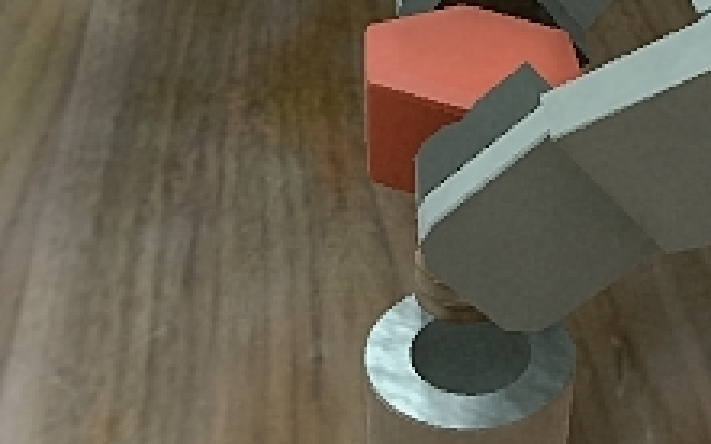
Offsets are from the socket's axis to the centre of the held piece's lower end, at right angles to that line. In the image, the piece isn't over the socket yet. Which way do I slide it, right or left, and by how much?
Right, 1 mm

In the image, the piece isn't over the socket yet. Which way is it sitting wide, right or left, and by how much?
Left, 1 mm

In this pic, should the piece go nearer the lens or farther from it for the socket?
Nearer

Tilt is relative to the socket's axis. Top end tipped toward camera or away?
away

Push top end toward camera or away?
toward

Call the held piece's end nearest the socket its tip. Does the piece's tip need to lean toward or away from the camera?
It needs to lean away from the camera.
